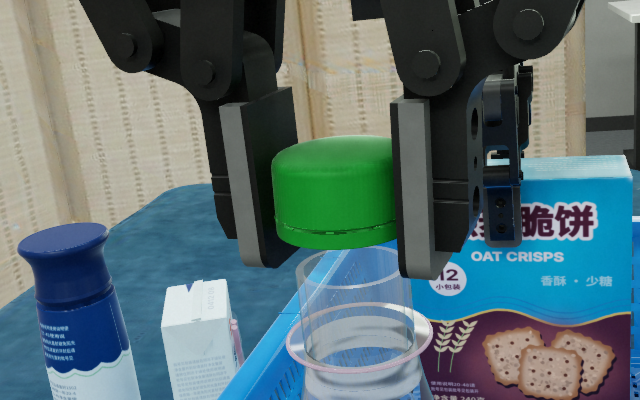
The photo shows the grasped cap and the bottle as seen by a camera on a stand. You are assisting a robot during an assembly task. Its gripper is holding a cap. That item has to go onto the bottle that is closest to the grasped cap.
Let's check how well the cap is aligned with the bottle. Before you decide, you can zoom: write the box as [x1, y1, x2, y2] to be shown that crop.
[220, 60, 460, 300]
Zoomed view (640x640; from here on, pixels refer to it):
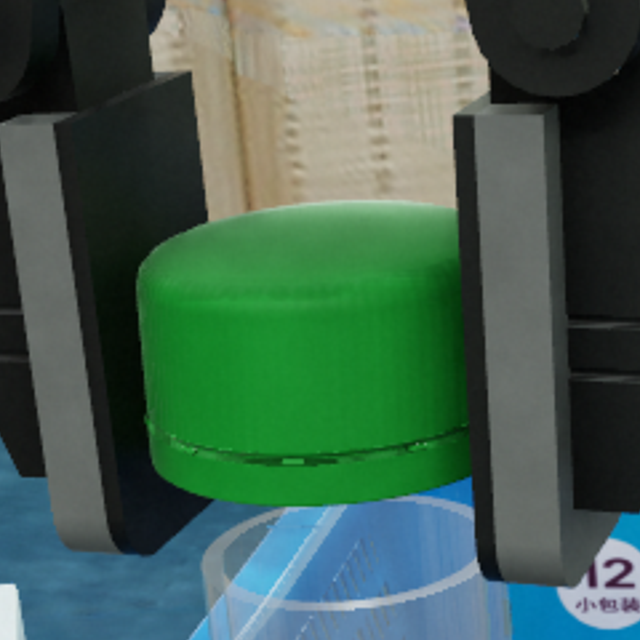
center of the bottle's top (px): [350, 548]
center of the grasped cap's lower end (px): [337, 439]
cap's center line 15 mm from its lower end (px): [321, 263]
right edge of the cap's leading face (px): [523, 423]
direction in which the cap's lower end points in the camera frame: [0.09, 0.95, 0.29]
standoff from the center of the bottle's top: 8.5 mm
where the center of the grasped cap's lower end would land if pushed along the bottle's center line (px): [347, 536]

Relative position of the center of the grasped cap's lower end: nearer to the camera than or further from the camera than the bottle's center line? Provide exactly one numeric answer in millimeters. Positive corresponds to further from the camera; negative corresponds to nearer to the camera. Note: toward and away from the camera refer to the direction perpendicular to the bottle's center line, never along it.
2.8

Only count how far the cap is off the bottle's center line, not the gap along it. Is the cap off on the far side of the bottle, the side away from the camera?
Yes

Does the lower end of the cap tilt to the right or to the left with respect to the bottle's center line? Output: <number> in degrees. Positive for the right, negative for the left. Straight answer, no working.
-1
